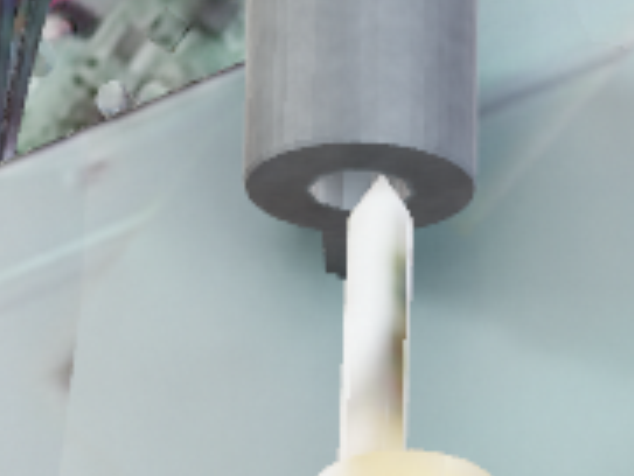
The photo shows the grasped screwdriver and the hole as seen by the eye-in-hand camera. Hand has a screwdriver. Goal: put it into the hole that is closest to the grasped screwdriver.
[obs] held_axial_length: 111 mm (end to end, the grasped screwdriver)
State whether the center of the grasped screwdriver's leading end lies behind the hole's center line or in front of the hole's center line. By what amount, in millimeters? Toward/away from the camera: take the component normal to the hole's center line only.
in front, 9.2 mm
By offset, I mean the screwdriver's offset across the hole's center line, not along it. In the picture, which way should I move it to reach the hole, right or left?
left
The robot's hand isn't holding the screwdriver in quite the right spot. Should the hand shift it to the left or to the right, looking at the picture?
It should shift it to the left.
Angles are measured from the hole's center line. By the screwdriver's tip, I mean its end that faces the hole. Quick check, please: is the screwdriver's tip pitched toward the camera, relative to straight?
No
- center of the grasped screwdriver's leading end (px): (382, 173)
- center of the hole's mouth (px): (360, 191)
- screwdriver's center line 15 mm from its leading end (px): (377, 319)
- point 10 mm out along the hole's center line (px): (358, 293)
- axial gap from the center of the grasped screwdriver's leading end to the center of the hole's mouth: 2.1 mm
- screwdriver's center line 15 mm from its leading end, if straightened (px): (380, 337)
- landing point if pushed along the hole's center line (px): (382, 150)
